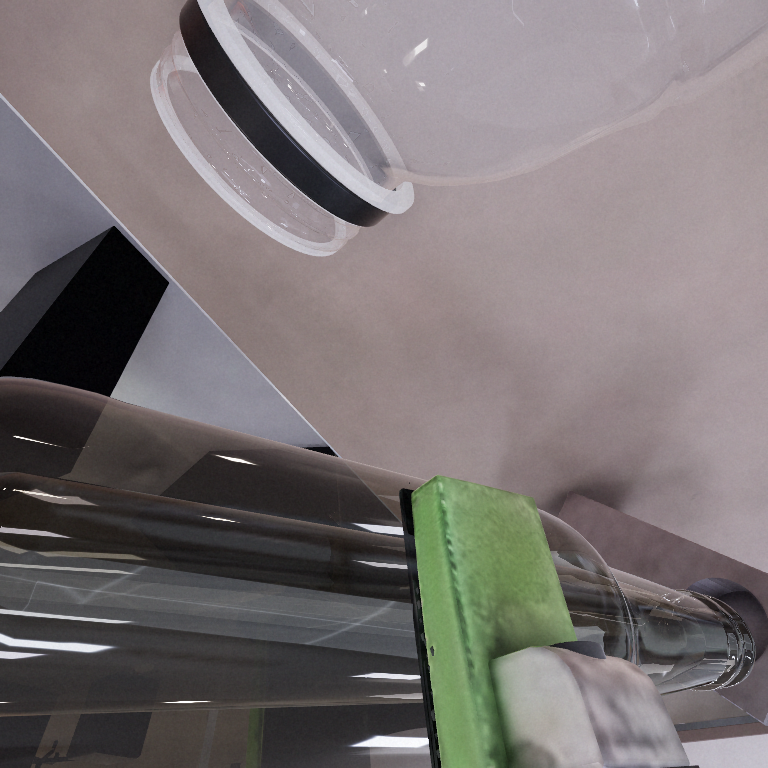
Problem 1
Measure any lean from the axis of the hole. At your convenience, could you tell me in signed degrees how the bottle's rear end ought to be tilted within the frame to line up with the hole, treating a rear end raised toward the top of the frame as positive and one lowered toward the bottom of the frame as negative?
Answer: +8°

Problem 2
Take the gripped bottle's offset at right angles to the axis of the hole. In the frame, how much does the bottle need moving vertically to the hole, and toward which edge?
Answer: 6.5 mm, toward the top edge

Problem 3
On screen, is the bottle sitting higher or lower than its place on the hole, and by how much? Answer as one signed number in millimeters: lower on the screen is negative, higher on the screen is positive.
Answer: -6.5 mm

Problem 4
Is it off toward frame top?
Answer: No

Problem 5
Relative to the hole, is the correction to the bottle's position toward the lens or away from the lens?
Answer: Away from the lens

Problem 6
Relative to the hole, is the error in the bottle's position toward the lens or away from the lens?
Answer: Toward the lens

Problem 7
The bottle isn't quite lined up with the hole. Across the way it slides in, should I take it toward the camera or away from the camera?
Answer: away

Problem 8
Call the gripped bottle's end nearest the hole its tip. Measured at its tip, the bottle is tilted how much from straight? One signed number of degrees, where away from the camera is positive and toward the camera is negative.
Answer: +3°
